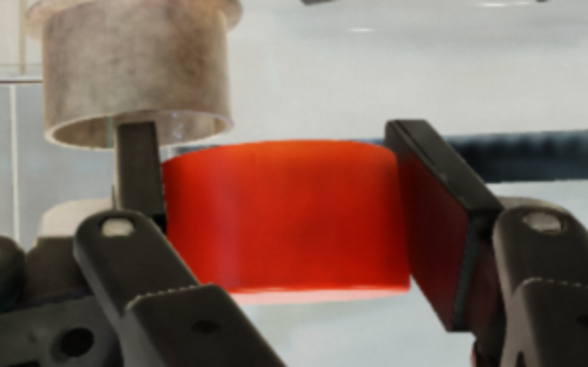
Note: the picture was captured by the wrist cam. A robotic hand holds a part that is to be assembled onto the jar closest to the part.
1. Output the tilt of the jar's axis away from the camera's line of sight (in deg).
78 deg
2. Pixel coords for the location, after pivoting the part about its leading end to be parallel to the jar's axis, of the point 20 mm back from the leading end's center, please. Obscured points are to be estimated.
[283, 277]
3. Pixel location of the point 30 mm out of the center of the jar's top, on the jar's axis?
[148, 286]
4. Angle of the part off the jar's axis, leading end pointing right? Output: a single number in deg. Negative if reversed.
1
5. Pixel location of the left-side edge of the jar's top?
[45, 138]
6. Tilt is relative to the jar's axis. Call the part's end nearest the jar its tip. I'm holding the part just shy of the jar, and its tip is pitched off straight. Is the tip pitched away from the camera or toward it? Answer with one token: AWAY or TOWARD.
AWAY
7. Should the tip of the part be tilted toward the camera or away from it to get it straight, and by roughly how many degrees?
Toward the camera, 2°
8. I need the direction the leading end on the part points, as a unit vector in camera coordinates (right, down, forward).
[-0.03, -0.96, 0.27]
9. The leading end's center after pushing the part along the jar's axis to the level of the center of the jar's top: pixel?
[267, 110]
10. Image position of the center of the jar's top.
[139, 132]
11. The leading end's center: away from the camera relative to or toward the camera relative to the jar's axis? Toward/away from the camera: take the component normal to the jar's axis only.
toward
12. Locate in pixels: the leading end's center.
[272, 165]
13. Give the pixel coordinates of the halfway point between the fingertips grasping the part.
[264, 162]
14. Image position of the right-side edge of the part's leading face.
[393, 158]
